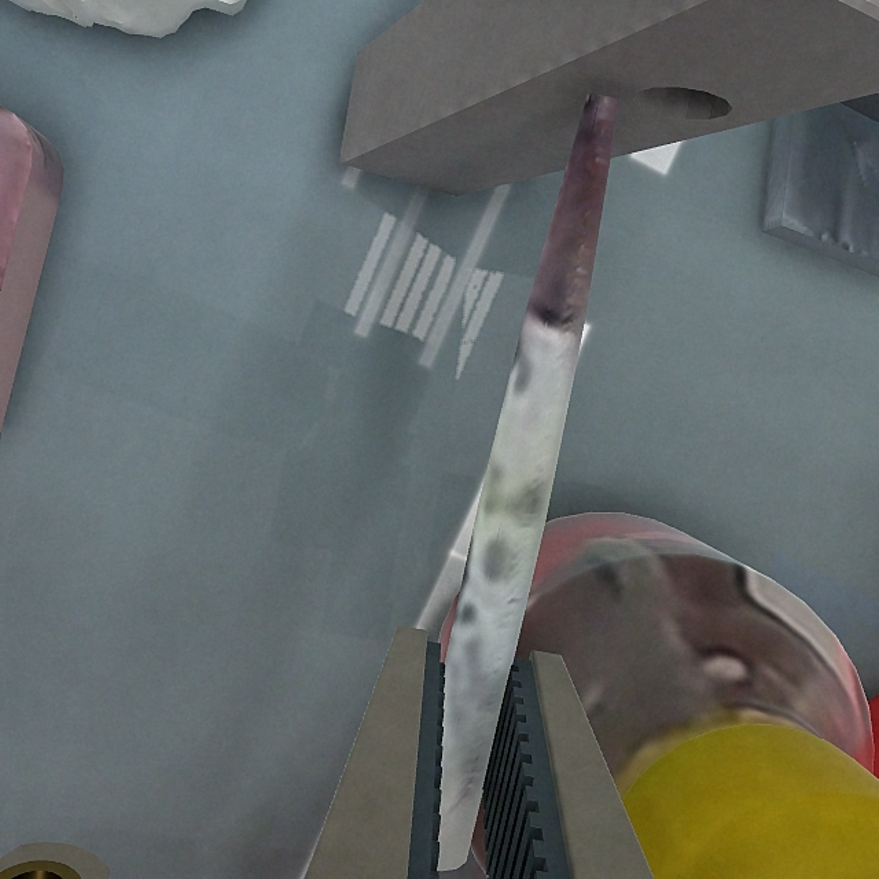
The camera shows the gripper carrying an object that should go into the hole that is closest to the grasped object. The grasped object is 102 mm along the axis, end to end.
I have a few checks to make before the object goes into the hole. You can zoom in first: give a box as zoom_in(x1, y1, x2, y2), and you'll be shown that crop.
zoom_in(420, 0, 870, 450)
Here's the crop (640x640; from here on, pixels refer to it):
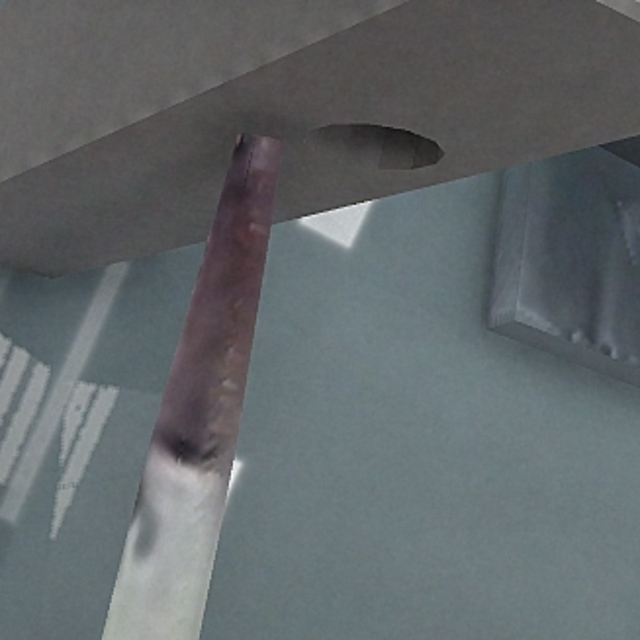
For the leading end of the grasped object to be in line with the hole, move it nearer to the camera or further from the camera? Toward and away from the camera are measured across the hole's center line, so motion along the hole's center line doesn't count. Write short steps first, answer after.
Leading end at [260, 139], hole at [373, 147]
Gap along the axis ≈ 1.3 mm
Pushed straight in, it lands at [263, 122]
Its miss has a component of 11.0 px nearer to the camera
Scale that way ≈ 4.29 px/mm
Offset = 11.0 / 4.29 = 2.6 mm
Answer: Further
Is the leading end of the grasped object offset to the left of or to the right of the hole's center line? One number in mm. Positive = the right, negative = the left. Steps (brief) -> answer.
Leading end at [260, 139], hole at [373, 147]
Gap along the axis ≈ 1.3 mm
Pushed straight in, it lands at [263, 122]
Its miss has a component of 112.3 px to the left
Scale that way ≈ 12.48 px/mm
Offset = 112.3 / 12.48 = 9.0 mm
Answer: -9.0
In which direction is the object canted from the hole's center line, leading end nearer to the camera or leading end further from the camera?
Nearer
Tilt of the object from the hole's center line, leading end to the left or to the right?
Right
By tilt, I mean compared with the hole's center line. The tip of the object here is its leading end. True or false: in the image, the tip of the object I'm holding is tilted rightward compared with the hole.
True
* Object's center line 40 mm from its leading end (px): [155, 612]
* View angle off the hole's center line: 71°
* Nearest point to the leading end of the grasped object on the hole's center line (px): [370, 164]
